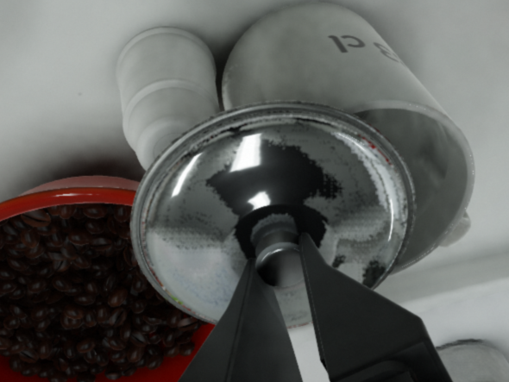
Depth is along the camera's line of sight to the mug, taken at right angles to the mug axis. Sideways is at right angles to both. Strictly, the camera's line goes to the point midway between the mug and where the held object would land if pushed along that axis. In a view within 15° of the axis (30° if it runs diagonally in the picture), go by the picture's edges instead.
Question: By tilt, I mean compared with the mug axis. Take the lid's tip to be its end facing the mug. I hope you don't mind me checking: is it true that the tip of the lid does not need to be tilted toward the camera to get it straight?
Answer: No
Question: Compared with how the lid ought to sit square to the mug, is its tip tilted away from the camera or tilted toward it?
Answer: Away from the camera
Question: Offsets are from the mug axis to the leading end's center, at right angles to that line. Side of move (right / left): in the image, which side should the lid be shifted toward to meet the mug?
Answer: Right
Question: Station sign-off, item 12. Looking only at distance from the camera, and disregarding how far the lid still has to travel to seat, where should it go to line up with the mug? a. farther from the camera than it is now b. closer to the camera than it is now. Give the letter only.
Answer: a
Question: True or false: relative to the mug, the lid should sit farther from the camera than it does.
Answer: True
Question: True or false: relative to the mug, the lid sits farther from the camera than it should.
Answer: False
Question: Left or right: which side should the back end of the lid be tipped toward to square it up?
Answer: Right
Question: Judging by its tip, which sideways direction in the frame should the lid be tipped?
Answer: Left
